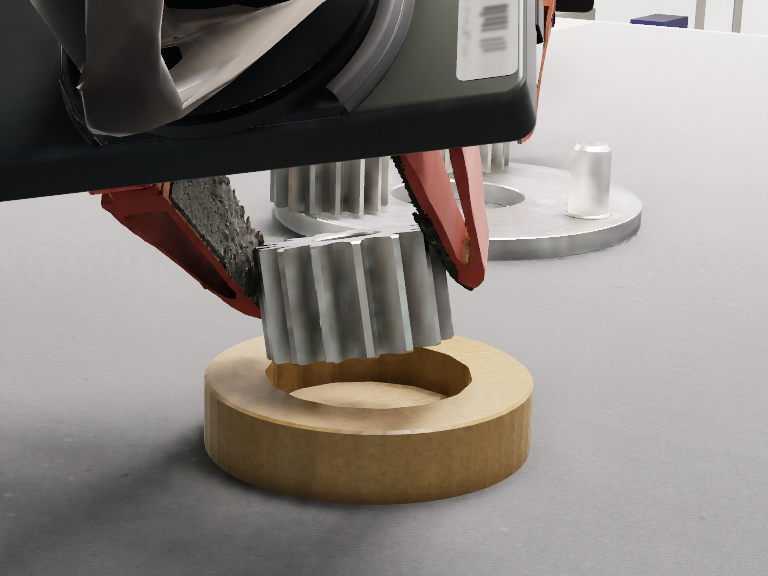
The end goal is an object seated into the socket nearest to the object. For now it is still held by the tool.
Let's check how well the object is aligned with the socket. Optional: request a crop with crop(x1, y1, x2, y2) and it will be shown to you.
crop(170, 110, 630, 570)
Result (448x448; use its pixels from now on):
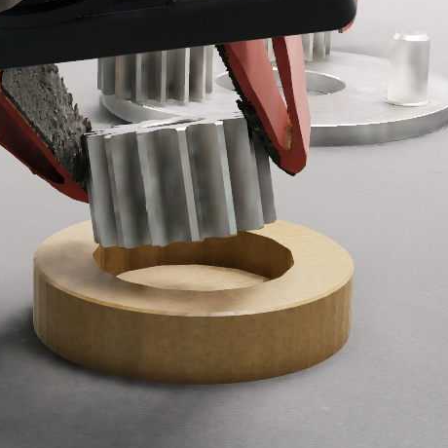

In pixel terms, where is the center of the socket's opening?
[193, 255]

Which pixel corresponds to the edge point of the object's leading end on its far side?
[189, 218]

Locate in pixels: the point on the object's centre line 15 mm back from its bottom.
[177, 167]

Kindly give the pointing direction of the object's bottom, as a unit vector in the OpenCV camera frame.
[0.13, 0.99, 0.10]

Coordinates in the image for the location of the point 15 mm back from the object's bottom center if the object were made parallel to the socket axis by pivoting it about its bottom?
[187, 168]

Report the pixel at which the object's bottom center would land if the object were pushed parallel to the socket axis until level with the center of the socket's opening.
[185, 267]

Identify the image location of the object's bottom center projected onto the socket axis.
[194, 220]

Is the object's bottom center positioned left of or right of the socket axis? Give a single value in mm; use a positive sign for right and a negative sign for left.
-2.0

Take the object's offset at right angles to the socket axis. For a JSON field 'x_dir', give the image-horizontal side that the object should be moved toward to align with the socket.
right

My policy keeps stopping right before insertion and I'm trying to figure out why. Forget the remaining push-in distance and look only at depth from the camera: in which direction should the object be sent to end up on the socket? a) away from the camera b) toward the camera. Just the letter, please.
a

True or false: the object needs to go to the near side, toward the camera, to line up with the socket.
False

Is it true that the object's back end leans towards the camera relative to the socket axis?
No

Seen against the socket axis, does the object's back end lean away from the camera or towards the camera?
Away

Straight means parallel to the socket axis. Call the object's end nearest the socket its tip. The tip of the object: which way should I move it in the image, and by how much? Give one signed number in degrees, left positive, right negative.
8.9°
